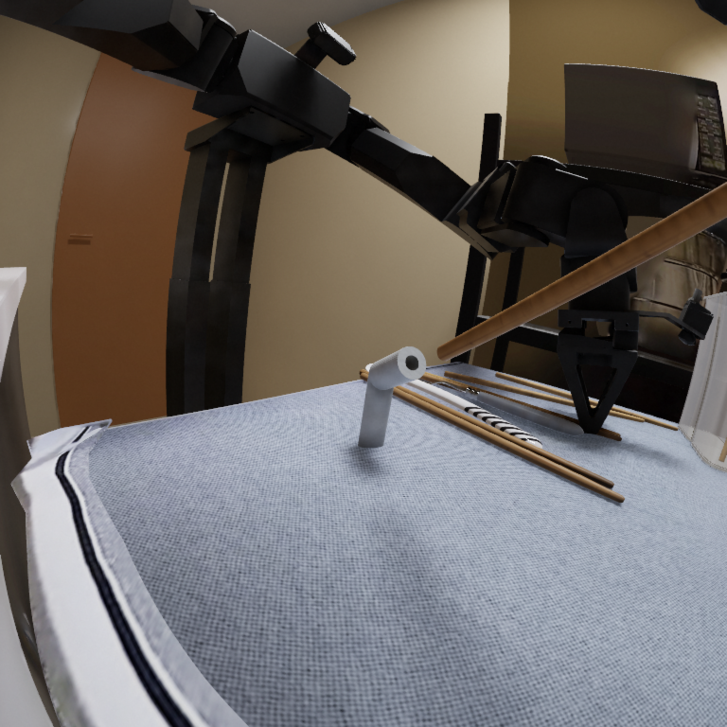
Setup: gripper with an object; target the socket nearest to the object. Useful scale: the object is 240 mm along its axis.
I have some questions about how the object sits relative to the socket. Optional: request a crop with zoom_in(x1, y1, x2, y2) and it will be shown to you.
zoom_in(370, 310, 490, 430)
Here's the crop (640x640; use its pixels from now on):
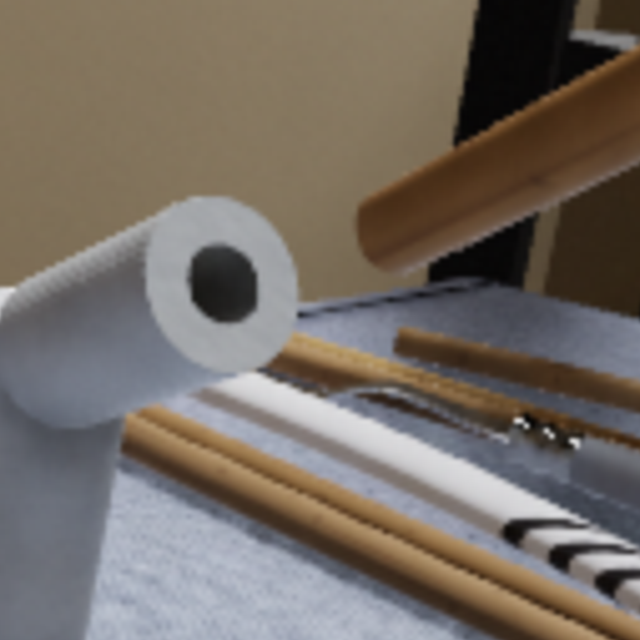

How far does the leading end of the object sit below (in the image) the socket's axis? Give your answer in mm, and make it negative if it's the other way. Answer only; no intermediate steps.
1.4

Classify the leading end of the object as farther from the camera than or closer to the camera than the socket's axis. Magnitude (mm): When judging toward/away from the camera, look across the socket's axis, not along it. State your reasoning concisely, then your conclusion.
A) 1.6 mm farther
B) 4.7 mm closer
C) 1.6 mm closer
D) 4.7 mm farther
Leading end at [385, 236], socket at [223, 283]
Gap along the axis ≈ 28.6 mm
Pushed straight in, it lands at [188, 315]
Its miss has a component of 44.6 px closer to the camera
Scale that way ≈ 9.55 px/mm
Offset = 44.6 / 9.55 = 4.7 mm
Answer: B

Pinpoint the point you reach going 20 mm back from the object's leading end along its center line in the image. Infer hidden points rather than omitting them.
[561, 145]

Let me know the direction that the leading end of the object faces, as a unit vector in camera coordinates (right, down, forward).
[-0.41, 0.28, 0.87]

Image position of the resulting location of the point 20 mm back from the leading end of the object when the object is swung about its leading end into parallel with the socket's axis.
[563, 163]

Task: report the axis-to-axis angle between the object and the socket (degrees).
4°
